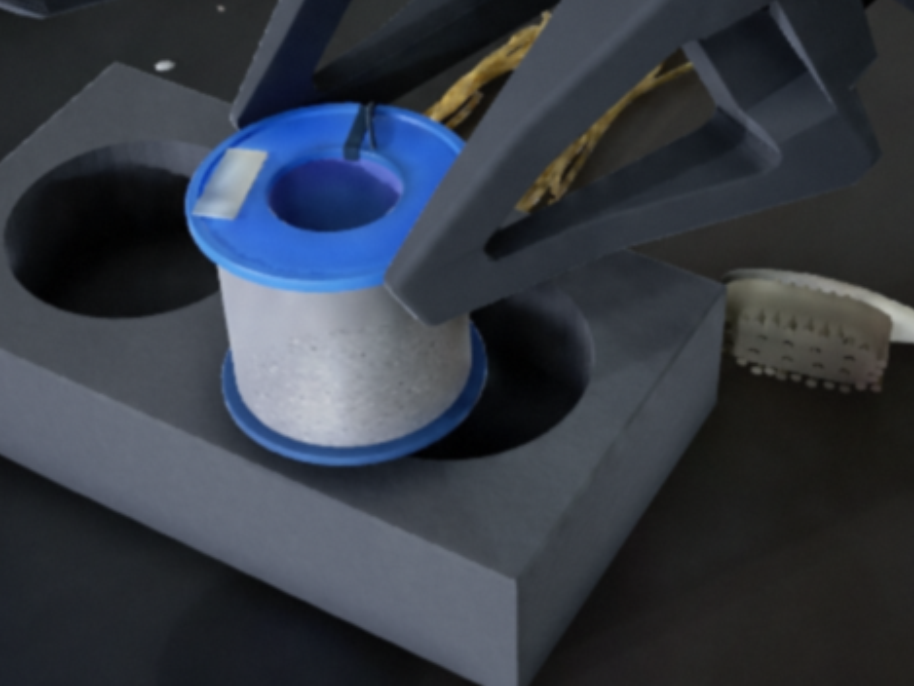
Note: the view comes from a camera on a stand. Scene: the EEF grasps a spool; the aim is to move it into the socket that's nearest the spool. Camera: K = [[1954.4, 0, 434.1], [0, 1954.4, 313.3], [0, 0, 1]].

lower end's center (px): (354,373)
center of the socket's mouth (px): (450,352)
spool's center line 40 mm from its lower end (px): (335,194)
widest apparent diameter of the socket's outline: 287 px
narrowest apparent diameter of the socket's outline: 205 px
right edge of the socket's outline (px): (593,342)
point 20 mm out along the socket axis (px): (447,272)
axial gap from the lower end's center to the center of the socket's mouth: 3 mm
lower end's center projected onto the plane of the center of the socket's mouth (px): (355,384)
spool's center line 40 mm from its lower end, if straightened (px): (339,205)
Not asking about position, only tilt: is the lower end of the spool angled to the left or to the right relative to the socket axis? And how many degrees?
right, 1 deg
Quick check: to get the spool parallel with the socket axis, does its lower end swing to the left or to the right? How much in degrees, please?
left, 1 deg
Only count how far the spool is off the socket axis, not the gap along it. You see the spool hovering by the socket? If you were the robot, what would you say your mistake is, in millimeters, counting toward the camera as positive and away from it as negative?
+7 mm
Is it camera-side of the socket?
Yes.
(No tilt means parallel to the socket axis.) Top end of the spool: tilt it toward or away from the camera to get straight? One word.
toward
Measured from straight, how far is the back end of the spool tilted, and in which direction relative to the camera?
4°, away from the camera
